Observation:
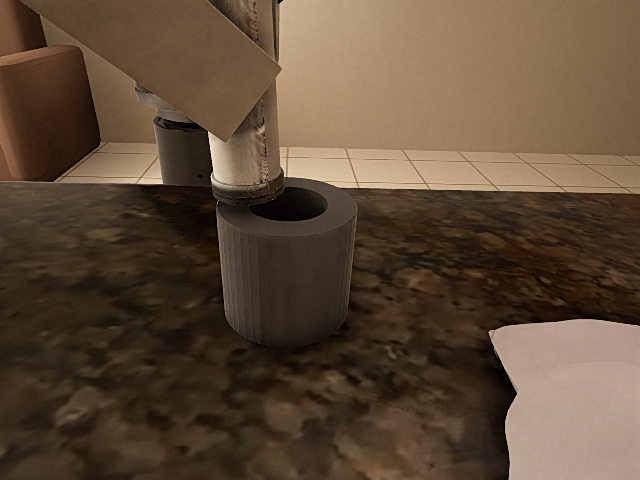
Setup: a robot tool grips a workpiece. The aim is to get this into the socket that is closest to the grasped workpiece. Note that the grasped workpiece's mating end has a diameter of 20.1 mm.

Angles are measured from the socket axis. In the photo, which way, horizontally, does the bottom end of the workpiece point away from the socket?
Right

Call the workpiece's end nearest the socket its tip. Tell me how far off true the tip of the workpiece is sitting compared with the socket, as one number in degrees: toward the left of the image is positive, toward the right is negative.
-2.9°

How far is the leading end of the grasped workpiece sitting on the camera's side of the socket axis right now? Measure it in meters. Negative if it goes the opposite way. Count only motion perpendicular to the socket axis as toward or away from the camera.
-0.003

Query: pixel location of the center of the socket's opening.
[287, 202]

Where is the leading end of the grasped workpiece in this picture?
[249, 191]

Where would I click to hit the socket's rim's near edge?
[289, 221]

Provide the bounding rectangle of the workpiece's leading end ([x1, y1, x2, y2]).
[213, 177, 284, 206]

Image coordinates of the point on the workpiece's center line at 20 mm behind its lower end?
[242, 120]

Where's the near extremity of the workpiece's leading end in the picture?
[248, 206]

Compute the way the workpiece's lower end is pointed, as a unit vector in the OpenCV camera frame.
[0.01, 0.86, 0.51]

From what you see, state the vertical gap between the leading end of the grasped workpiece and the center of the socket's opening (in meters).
0.002

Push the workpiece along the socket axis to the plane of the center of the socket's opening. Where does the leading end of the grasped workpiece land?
[249, 198]

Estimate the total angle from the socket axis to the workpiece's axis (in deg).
2.9
